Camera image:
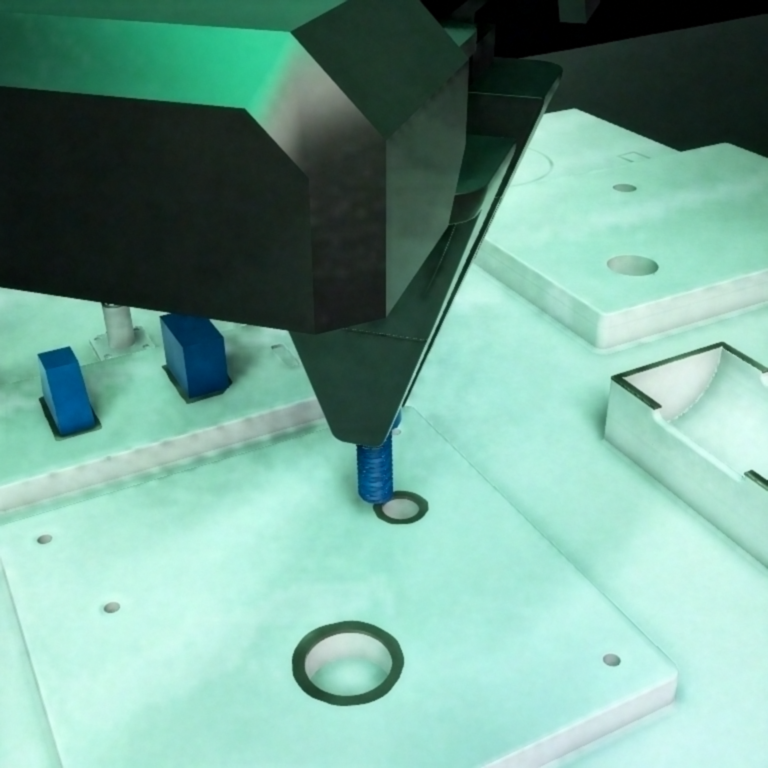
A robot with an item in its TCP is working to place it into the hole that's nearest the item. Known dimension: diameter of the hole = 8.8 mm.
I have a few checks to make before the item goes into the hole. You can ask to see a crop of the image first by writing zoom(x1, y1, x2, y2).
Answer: zoom(300, 440, 460, 600)
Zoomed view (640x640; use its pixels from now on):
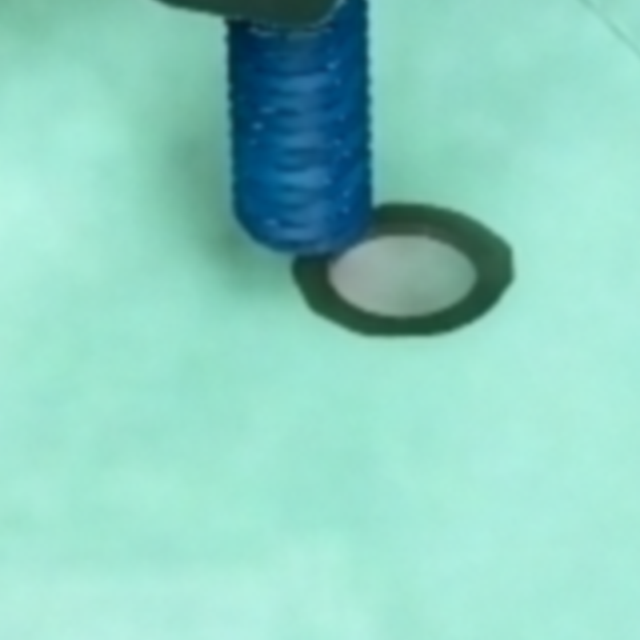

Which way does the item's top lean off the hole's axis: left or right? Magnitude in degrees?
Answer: 0 degrees

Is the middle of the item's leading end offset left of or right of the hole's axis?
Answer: Left

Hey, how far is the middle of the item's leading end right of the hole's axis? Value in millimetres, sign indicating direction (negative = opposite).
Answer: -5.7

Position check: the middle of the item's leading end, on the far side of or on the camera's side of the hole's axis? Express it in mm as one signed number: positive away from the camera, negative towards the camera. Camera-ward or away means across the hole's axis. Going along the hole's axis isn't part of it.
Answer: -5.0

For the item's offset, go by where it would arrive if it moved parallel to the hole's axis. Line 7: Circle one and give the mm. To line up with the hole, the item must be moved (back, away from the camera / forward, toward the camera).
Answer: Back, away from the camera, 5.0 mm
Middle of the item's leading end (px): [303, 213]
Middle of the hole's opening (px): [403, 269]
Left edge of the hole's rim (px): [327, 270]
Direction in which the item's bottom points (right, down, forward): [0.02, 0.86, 0.51]
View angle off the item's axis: 53 degrees
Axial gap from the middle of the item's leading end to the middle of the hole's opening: 8.1 mm
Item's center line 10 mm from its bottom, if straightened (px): [299, 70]
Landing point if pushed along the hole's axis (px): [305, 325]
